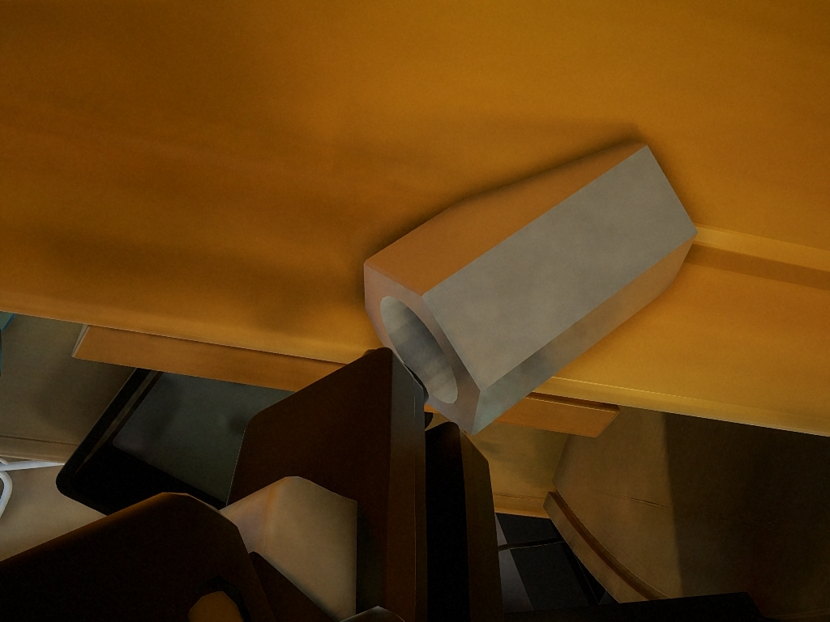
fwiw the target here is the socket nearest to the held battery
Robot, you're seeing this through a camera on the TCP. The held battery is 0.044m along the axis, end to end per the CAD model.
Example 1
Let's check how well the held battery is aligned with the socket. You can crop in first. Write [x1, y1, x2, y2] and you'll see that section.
[290, 220, 520, 450]
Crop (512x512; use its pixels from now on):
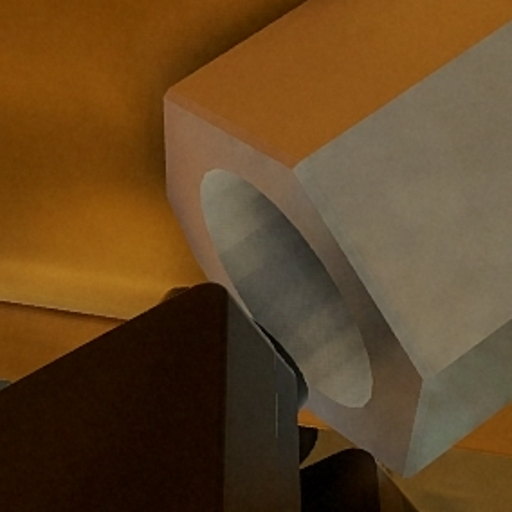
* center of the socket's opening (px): x=284, y=289
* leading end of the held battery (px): x=238, y=345
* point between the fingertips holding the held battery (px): x=174, y=476
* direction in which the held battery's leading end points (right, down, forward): [0.55, -0.71, 0.44]
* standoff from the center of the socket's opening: 4 mm
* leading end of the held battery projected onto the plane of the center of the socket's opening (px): x=289, y=309
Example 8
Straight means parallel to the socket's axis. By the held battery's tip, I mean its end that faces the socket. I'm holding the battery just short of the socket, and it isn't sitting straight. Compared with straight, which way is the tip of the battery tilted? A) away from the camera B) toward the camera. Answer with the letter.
A
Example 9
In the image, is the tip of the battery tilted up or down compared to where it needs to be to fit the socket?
up
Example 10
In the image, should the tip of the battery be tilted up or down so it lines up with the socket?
down
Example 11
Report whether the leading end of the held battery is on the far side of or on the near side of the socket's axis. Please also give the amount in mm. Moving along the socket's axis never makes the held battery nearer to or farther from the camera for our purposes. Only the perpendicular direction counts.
far side, 1 mm
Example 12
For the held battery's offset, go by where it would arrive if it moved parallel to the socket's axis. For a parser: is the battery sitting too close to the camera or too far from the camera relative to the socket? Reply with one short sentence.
It is too far from the camera.
